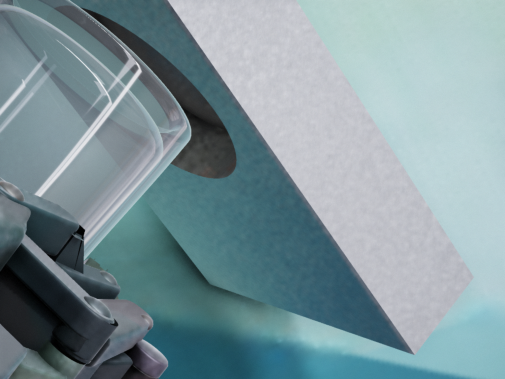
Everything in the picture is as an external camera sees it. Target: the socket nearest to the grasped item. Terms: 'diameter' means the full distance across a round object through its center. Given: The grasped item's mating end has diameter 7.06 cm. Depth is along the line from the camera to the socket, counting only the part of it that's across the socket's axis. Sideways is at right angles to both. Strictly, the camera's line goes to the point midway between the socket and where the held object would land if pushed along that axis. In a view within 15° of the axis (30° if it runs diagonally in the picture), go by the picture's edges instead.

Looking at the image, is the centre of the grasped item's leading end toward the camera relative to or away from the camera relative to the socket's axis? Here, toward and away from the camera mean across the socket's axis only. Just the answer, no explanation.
toward
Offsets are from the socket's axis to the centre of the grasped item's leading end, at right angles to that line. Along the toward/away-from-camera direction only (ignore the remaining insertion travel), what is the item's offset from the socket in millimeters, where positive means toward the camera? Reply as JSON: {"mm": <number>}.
{"mm": 17}
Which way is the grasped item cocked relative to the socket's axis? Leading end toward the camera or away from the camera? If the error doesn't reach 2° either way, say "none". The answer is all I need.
toward
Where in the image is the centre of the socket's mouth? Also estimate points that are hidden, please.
(140, 94)
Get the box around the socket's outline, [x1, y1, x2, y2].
[46, 5, 236, 178]
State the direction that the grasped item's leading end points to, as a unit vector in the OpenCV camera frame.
[0.62, -0.75, 0.22]
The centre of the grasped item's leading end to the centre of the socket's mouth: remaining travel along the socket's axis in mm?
7 mm
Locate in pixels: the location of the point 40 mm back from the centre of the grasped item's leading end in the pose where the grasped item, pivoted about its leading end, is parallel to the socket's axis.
(6, 157)
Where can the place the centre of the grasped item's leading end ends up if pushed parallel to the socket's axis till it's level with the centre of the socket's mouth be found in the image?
(112, 41)
